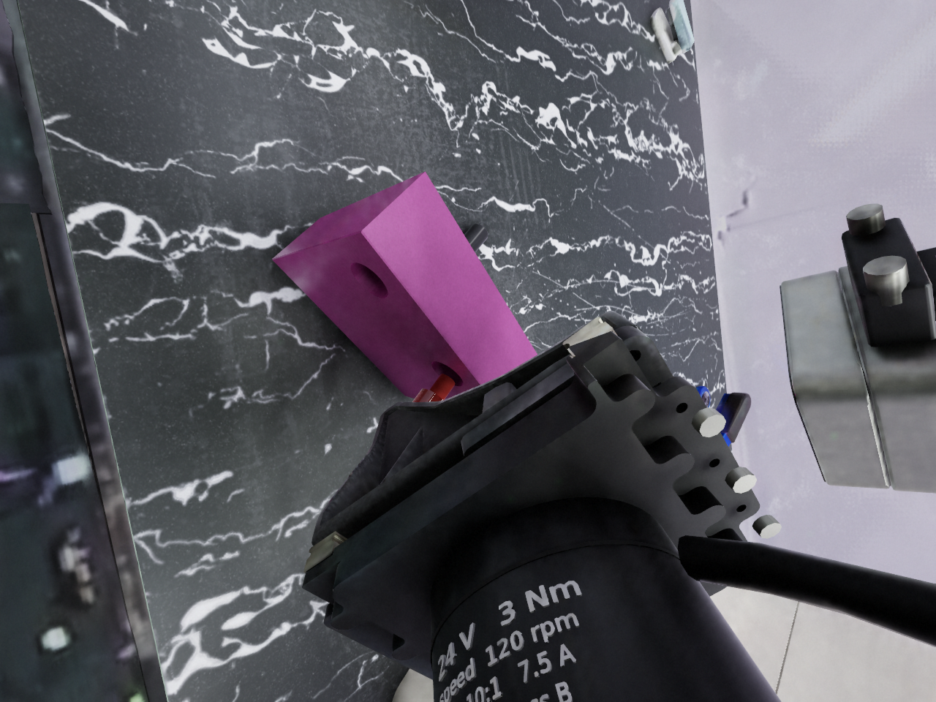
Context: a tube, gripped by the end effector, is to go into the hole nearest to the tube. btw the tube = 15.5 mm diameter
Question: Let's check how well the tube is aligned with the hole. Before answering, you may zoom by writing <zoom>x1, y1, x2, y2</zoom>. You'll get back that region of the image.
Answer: <zoom>410, 320, 510, 420</zoom>
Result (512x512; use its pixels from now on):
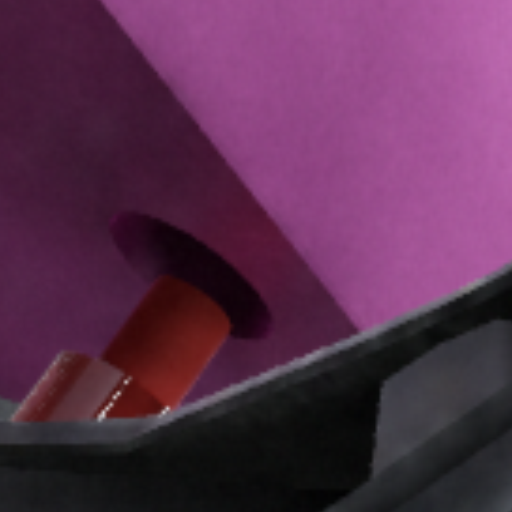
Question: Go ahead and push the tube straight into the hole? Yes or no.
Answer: No. Shift the tube 1.8 mm left and 3.4 mm to the near side. Then slide it straight in.
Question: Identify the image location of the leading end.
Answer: (193, 305)
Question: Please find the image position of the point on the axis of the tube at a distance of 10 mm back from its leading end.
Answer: (136, 384)
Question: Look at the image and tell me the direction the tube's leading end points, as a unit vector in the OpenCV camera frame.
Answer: [0.53, -0.73, 0.43]
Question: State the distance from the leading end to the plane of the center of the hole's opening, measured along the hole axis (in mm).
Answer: 1.0
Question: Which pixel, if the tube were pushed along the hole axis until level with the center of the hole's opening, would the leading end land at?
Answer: (198, 297)
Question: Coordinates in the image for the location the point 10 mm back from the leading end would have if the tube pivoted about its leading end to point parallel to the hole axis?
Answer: (135, 384)
